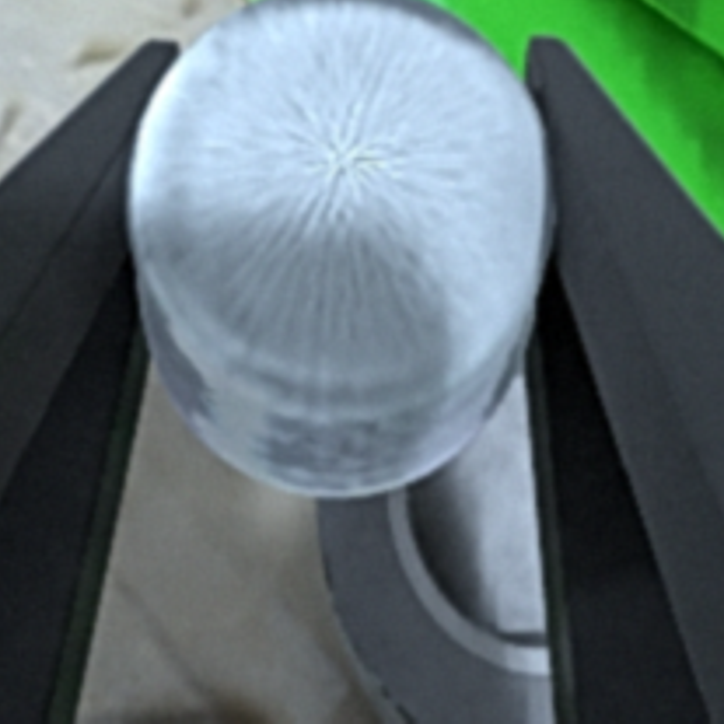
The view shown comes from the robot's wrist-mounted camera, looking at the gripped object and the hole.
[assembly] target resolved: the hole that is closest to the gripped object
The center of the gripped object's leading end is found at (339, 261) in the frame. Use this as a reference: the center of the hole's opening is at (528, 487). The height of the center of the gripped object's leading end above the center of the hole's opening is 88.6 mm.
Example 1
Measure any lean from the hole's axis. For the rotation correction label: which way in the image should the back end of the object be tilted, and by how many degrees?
Left, 4°

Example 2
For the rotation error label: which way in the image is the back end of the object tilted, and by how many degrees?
Right, 4°

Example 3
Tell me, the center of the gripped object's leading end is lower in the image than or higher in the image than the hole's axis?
lower

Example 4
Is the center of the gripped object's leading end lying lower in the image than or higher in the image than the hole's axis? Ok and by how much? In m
lower, 0.0069 m
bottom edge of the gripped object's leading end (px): (334, 498)
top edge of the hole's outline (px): (517, 349)
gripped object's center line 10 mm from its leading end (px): (340, 207)
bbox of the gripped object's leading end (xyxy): [141, 77, 534, 496]
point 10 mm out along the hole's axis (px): (532, 463)
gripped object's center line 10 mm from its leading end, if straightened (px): (332, 205)
